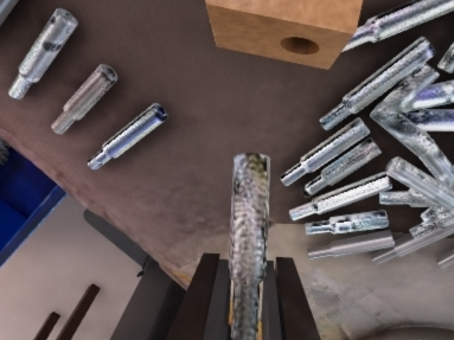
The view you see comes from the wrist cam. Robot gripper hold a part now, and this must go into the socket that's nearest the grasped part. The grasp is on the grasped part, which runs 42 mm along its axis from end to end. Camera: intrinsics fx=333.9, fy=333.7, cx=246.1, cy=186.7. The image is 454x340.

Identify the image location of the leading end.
[252, 157]
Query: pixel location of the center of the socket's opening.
[299, 46]
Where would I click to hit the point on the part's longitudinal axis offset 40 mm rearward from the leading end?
[244, 329]
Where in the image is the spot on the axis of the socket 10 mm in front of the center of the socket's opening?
[291, 86]
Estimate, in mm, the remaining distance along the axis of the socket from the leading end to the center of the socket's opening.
29.0 mm
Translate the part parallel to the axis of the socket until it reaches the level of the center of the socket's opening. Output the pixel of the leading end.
[276, 38]
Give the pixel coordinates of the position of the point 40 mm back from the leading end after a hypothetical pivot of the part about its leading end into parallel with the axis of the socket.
[218, 316]
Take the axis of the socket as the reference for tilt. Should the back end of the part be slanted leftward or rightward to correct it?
It should be slanted leftward.
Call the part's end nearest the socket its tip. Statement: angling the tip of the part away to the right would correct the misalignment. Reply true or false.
true
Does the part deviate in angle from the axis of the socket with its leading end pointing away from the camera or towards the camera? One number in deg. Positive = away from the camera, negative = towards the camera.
10
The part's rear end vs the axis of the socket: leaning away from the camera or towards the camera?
Towards
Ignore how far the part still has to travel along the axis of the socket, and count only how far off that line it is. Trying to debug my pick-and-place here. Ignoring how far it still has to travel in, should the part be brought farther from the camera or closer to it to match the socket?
Farther
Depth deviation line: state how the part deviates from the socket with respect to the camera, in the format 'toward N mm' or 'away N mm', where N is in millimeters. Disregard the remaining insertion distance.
toward 1.7 mm
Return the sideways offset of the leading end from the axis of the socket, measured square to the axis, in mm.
6.1 mm
